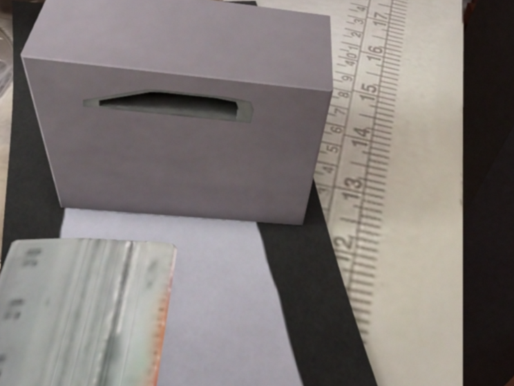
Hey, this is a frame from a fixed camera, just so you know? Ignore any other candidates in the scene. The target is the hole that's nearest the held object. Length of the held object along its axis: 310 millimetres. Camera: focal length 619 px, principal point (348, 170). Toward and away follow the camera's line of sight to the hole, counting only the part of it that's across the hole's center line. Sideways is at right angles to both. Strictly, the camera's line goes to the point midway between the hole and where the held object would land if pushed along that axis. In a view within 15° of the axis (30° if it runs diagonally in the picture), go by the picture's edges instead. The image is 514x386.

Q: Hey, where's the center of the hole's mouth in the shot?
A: (169, 103)

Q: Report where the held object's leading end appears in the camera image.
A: (96, 241)

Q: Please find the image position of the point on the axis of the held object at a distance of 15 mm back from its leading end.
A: (77, 314)

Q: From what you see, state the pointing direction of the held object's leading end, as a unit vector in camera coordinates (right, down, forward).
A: [-0.05, -0.76, 0.65]

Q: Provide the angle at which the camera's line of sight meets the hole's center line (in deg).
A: 45

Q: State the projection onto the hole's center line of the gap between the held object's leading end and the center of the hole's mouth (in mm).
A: 47.9

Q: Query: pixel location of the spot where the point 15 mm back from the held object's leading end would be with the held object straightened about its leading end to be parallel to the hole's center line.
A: (77, 314)

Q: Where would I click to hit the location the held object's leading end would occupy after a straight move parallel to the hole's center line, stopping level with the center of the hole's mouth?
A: (141, 71)

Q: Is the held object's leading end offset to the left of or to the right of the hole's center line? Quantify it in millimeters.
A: 8.0 mm left

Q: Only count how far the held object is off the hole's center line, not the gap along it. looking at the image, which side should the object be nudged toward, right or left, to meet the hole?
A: right

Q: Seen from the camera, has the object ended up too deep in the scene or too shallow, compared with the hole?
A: Too shallow

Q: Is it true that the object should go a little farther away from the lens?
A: Yes
